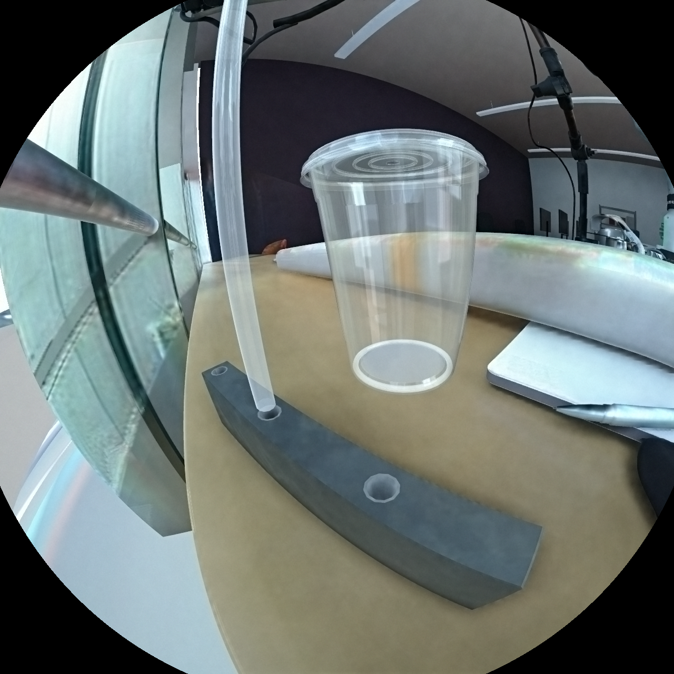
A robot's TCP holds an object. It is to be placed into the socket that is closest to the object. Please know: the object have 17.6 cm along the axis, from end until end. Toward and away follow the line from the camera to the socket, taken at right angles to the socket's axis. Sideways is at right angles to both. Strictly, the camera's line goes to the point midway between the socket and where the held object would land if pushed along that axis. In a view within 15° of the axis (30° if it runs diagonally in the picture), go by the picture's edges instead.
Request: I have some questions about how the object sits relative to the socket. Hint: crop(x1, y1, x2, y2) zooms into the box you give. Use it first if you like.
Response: crop(170, 320, 340, 490)
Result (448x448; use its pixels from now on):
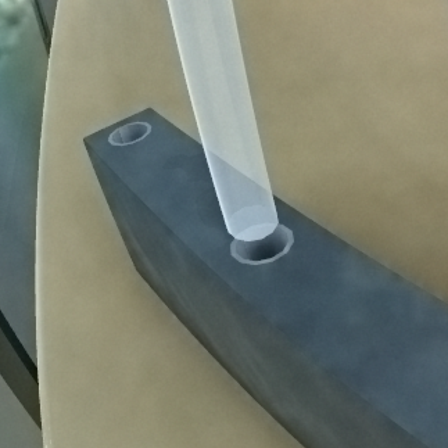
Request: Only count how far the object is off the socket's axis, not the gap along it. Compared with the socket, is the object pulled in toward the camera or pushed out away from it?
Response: Pulled in
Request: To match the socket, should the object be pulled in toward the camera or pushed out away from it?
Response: Pushed out
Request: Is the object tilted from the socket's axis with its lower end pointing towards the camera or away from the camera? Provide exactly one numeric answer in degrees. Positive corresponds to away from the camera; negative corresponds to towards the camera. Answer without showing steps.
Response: +6.5
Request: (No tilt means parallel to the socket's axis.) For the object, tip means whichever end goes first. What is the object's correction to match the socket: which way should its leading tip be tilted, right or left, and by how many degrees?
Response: Right, 1.6 degrees
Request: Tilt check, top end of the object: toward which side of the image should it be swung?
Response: Left
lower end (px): (252, 222)
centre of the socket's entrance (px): (261, 243)
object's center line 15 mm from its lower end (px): (224, 112)
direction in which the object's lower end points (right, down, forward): [0.03, 0.88, 0.48]
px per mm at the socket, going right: 8.1
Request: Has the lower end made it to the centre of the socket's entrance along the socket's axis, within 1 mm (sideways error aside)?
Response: no
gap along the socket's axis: 6 mm
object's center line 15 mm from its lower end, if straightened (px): (218, 105)
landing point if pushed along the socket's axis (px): (264, 260)
